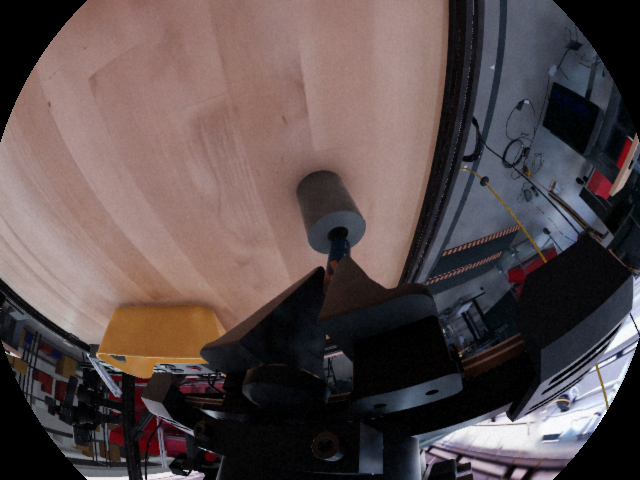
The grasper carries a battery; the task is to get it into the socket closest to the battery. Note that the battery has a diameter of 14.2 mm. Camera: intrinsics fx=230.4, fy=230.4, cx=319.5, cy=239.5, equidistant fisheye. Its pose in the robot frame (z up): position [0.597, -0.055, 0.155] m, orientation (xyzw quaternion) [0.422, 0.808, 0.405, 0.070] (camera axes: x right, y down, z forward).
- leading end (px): (340, 246)
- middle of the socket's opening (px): (337, 234)
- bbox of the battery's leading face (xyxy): [330, 237, 350, 255]
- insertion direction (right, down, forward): [-0.23, -0.71, 0.66]
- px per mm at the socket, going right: 1.5
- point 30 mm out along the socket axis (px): (351, 269)
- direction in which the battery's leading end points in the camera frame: [0.13, -0.43, 0.89]
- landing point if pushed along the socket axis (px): (338, 242)
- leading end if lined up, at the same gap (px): (339, 239)
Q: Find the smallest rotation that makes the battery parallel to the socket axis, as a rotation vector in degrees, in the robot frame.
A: [-29, 3, 0]
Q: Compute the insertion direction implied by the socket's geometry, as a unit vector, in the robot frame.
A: [0.00, 0.00, -1.00]
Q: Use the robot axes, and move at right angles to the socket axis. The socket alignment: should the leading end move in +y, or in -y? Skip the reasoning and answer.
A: -y
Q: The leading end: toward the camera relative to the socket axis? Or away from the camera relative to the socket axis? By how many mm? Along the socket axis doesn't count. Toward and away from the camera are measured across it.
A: away, 7.9 mm
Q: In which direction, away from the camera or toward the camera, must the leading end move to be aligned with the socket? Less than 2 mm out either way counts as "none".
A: toward
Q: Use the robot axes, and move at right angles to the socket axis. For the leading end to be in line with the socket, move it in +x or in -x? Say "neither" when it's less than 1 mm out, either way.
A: -x
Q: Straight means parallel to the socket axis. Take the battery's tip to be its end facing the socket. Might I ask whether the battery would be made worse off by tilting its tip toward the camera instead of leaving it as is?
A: No
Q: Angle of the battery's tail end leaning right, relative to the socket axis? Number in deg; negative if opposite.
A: -12
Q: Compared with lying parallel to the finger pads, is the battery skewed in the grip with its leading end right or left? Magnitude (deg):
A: 0°
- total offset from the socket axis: 8.0 mm
